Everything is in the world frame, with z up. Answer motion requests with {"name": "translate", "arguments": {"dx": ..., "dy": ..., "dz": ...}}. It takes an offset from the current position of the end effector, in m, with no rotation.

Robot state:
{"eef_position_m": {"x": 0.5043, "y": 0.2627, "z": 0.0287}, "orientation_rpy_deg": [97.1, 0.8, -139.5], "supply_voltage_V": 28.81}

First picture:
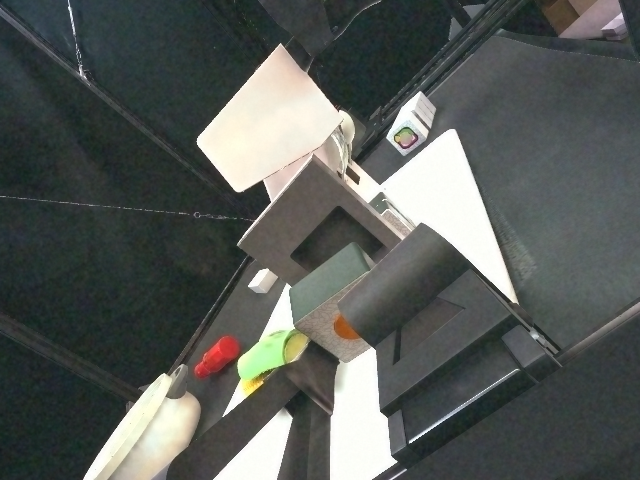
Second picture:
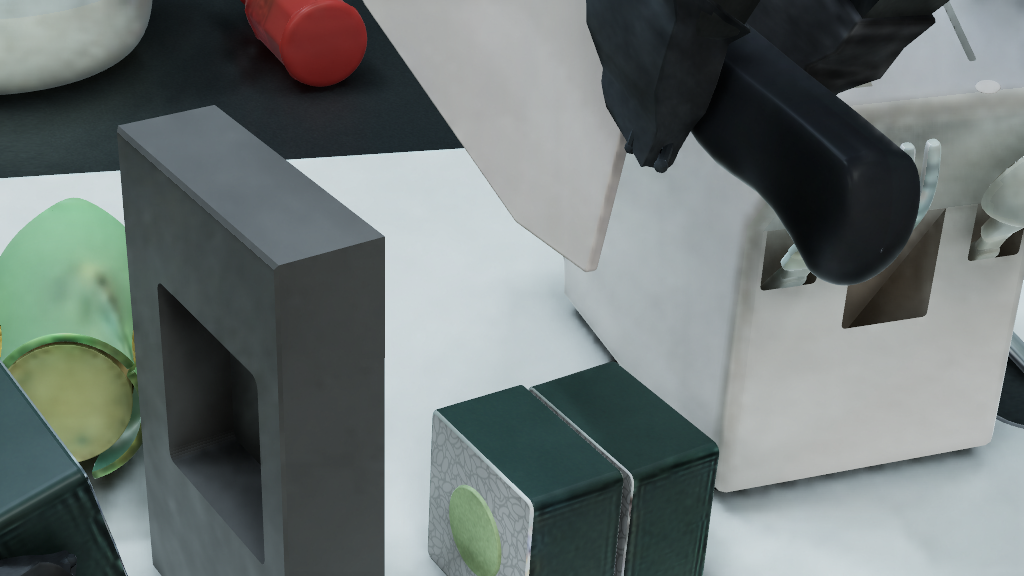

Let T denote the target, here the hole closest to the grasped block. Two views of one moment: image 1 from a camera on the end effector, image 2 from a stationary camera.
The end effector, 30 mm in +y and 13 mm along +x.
{"name": "translate", "arguments": {"dx": 0.0130, "dy": 0.0300, "dz": 0.0000}}
